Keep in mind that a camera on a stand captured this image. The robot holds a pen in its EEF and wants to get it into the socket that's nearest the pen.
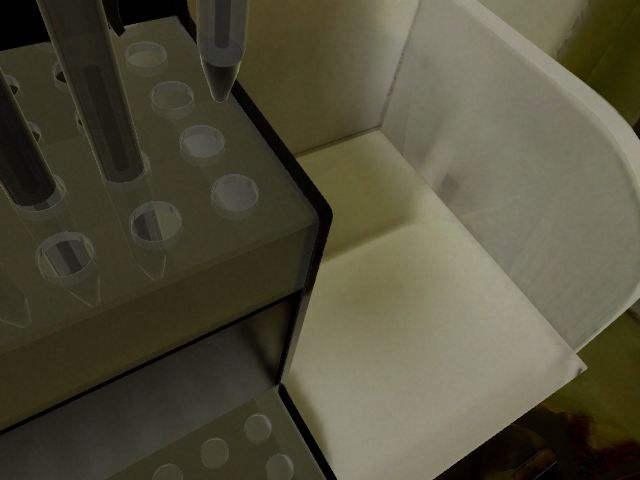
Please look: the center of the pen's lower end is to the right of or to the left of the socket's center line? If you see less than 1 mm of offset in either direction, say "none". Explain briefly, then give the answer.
Leading end at [219, 98], socket at [201, 141]
Gap along the axis ≈ 13.5 mm
Pushed straight in, it lands at [220, 138]
Its miss has a component of 18.5 px to the right
Scale that way ≈ 3.84 px/mm
Offset = 18.5 / 3.84 = 4.8 mm
Answer: Right
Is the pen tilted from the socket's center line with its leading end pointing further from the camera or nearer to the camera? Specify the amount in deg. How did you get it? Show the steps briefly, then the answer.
Leading end at [219, 98]
20 mm back along its center line: [222, 32]
If it were straight, that would be at [218, 25]
The difference has a component of 6.5 px nearer to the camera
At about 2.79 px/mm, that's 6.5 / 2.79 = 2.3 mm
Its back end leans asin(2.3 / 20) = 7° that way, so its leading end points further from the camera
Answer: Further, 7°
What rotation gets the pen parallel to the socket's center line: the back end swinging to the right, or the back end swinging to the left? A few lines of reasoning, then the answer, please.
Leading end at [219, 98]
20 mm back along its center line: [222, 32]
If it were straight, that would be at [218, 25]
The difference has a component of 3.0 px to the right
At about 4.75 px/mm, that's 3.0 / 4.75 = 0.6 mm
Its back end leans asin(0.6 / 20) = 2° that way, so its leading end points to the left
Answer: Left
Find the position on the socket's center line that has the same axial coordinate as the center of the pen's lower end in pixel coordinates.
[199, 100]
